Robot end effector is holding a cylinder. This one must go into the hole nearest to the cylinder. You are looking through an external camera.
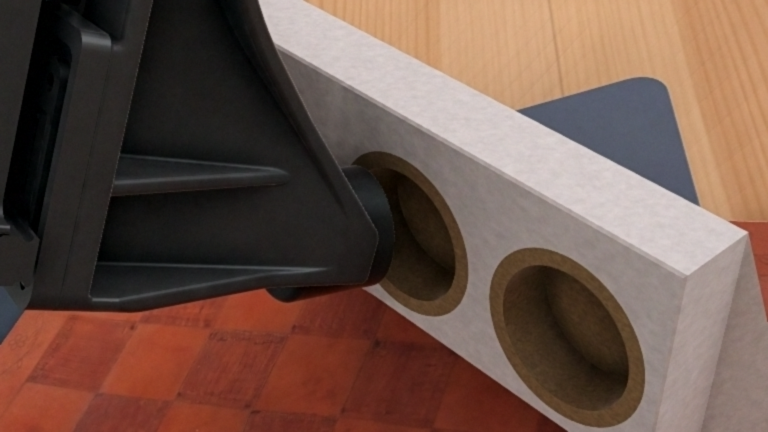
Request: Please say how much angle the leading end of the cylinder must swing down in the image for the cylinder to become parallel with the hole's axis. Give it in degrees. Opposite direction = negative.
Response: -16

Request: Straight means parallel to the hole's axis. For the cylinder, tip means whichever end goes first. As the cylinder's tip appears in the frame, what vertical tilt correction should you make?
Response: Tip tilted up

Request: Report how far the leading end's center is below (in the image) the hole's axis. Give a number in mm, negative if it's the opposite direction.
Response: -6.6

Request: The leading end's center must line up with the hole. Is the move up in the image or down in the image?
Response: Down

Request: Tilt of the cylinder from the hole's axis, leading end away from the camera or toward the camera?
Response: Toward

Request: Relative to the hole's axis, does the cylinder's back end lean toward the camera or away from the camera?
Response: Away

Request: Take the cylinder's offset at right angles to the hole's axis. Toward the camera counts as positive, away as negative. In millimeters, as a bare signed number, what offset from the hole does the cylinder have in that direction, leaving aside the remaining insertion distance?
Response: -3.9

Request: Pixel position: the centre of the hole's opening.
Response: (402, 235)

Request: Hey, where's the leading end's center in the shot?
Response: (362, 225)

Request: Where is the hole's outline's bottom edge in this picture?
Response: (438, 299)

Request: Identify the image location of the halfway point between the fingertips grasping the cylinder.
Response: (335, 229)

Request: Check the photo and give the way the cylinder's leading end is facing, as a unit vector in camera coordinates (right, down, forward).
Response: [0.85, -0.14, 0.51]

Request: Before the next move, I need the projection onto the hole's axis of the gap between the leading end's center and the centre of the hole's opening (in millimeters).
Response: 6.1 mm

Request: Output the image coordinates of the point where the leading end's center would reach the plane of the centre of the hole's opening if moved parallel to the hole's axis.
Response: (381, 215)
